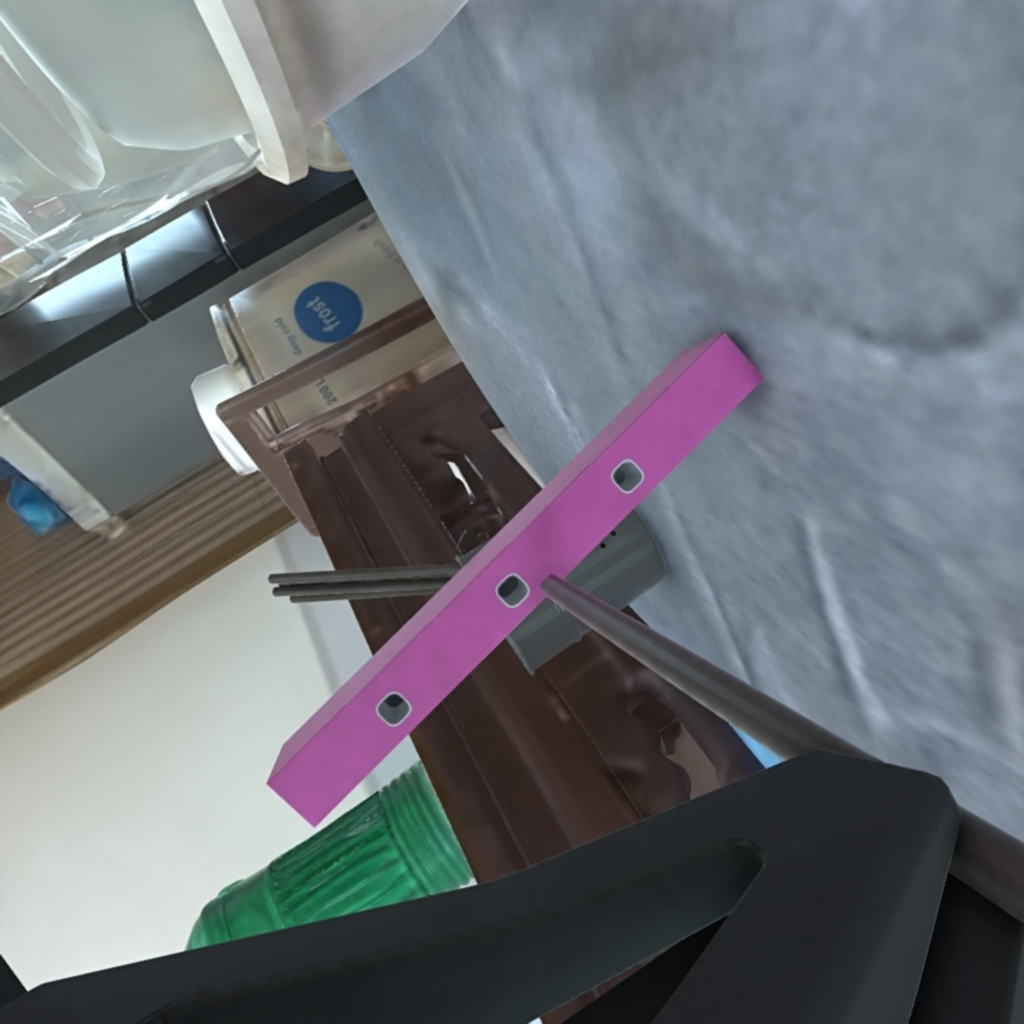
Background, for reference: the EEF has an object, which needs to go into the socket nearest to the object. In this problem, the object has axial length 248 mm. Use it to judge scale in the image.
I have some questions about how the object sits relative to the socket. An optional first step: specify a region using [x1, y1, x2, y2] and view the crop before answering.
[450, 480, 610, 640]
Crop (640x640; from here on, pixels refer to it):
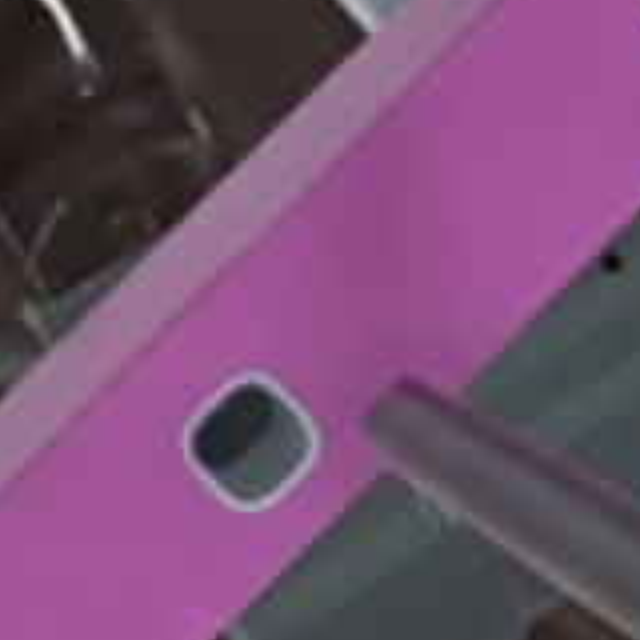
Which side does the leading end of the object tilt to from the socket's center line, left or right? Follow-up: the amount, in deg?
1° left
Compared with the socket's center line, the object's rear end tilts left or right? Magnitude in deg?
1° right
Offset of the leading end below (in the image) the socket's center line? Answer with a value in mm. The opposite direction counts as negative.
-2.4
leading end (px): [404, 424]
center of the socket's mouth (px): [251, 443]
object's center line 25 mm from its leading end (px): [496, 482]
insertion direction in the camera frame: [-0.15, -0.04, 0.99]
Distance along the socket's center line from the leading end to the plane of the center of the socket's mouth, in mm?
Unclear when looking along the axis: roughly 6 to 29 mm. A look from the side would settle it.
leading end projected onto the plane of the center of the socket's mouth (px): [377, 406]
